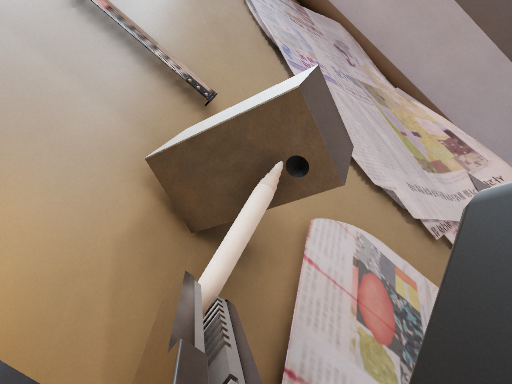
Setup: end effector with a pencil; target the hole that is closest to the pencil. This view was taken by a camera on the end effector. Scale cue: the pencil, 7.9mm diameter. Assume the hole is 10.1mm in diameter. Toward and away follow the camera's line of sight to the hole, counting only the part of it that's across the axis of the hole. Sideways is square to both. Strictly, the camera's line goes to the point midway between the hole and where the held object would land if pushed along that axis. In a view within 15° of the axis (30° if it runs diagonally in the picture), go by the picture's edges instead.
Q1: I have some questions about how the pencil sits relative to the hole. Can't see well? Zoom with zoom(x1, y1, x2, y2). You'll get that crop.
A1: zoom(240, 110, 340, 210)
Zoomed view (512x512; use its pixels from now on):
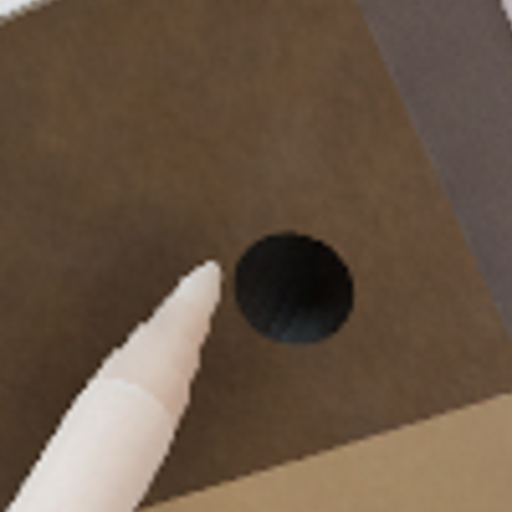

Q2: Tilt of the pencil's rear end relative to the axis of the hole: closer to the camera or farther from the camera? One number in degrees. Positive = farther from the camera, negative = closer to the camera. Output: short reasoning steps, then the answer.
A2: If it were straight, the pencil would be seen about 27° from end-on
It's seen about 50° from end-on
Its rear end leans 50 - 27 = 23° farther from the camera, so its leading end points closer to the camera
=> +23
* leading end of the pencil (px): [214, 267]
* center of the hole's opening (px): [292, 289]
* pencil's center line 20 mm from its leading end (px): [112, 442]
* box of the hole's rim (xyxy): [232, 232, 354, 345]
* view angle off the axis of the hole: 27°
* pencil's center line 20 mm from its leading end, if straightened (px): [147, 375]
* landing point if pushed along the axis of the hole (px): [221, 255]
